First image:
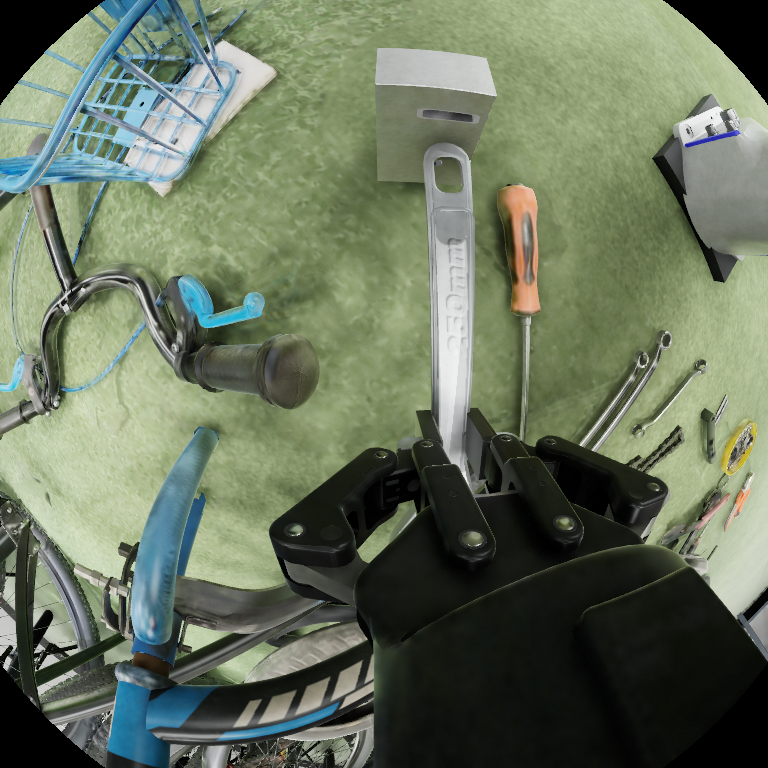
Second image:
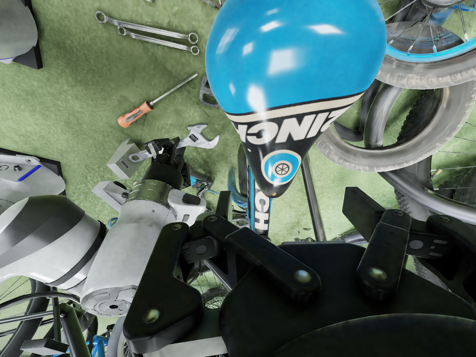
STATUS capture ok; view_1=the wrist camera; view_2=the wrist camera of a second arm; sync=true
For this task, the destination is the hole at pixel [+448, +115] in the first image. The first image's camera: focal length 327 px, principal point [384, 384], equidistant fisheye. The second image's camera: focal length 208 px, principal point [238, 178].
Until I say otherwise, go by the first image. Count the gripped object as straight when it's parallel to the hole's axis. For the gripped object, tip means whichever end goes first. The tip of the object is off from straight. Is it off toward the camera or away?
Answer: toward
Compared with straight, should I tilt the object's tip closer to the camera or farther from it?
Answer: Farther from the camera.
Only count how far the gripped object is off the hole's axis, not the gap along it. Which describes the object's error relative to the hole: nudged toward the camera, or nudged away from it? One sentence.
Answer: It's nudged away from the camera.
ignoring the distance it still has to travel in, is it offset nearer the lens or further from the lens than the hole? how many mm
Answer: further from the lens, 18 mm
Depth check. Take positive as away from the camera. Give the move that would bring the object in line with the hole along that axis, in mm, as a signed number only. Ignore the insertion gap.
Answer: -18
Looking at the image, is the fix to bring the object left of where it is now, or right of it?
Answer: The fix is to bring it right.
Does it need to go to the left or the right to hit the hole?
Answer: right
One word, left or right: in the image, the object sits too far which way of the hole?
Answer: left
